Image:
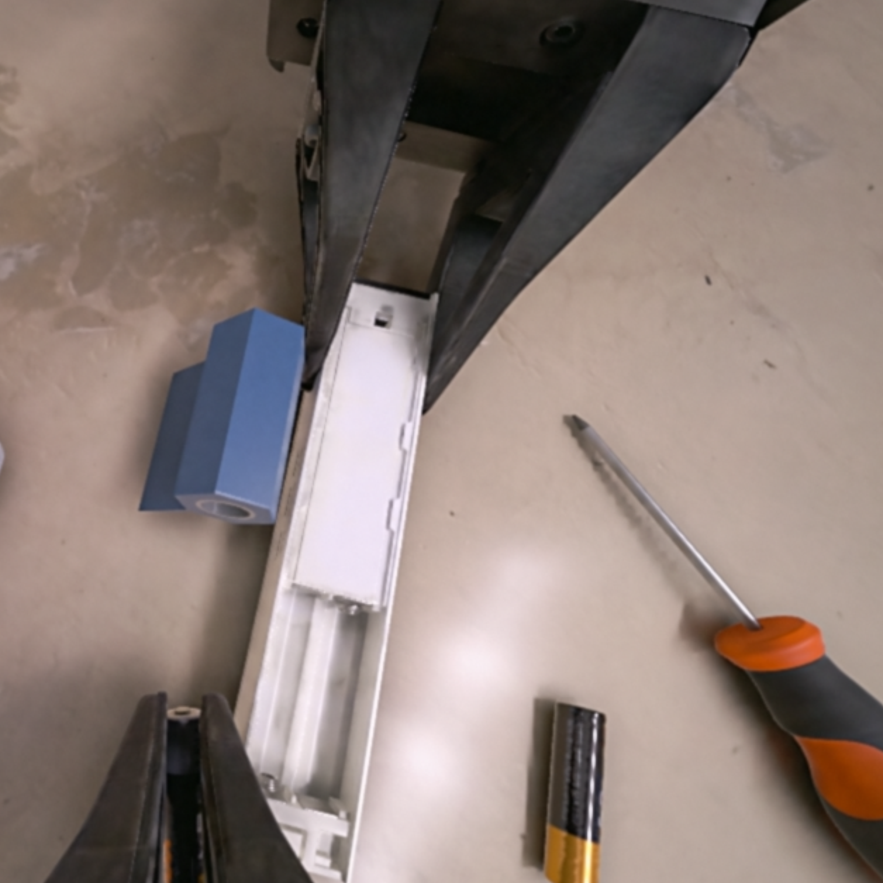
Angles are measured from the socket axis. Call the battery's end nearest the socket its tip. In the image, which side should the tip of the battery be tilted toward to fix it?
Right

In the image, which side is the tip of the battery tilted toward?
Left

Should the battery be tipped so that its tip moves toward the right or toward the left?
Its tip should move toward the right.

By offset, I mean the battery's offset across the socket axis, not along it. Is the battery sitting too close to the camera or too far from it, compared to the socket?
Too far
